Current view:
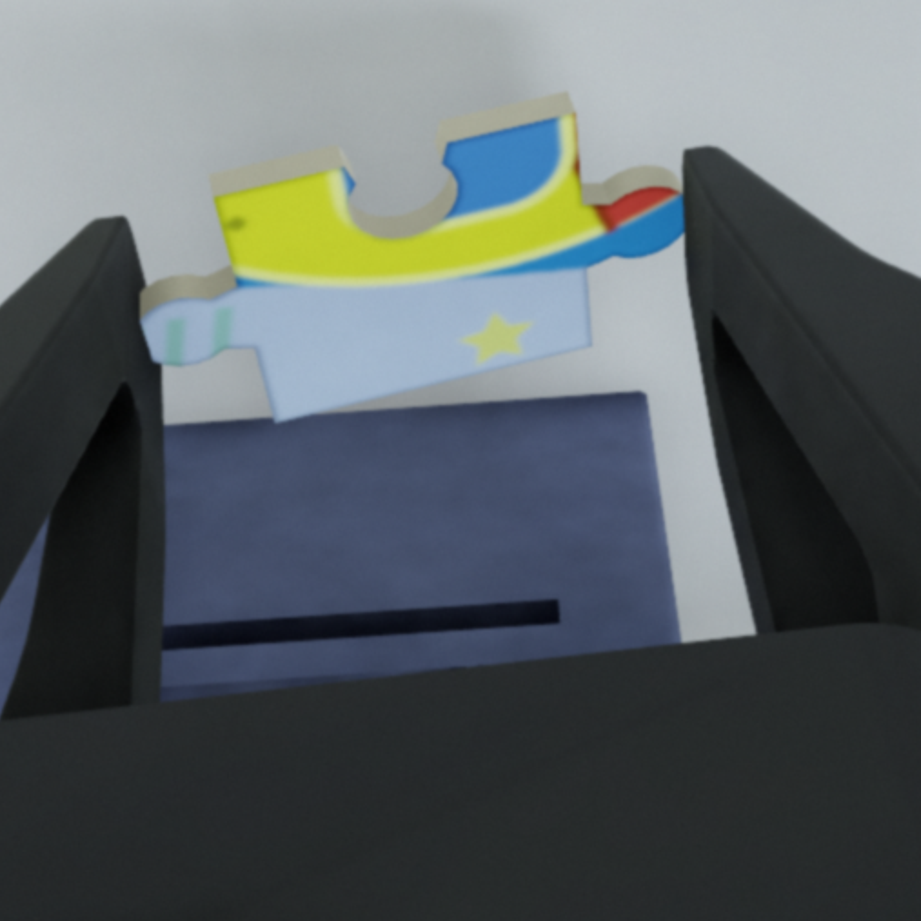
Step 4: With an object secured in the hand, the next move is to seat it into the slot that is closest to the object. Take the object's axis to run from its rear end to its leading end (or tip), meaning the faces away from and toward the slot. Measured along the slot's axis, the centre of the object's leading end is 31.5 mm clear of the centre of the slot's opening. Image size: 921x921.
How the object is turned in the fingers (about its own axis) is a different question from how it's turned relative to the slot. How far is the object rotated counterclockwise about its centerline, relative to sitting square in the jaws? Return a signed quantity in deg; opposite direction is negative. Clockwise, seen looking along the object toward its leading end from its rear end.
9

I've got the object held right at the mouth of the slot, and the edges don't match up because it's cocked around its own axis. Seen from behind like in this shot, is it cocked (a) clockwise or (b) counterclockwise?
b

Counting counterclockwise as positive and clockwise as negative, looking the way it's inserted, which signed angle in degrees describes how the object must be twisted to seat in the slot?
-11°

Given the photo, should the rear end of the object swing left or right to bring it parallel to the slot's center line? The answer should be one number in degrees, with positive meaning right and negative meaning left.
3

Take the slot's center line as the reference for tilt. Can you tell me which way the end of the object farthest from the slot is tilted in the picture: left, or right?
Left

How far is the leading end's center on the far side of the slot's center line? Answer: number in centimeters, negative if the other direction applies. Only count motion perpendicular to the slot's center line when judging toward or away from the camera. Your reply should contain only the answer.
-0.22

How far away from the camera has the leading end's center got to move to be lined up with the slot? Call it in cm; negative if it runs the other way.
0.22

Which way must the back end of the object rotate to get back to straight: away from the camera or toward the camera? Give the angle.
Away from the camera, 12°

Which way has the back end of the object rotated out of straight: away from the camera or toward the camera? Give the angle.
Toward the camera, 12°
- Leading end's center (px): (431,373)
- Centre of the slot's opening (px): (316,627)
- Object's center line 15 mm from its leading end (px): (412,259)
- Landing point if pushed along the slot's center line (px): (459,622)
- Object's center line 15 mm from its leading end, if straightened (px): (415,235)
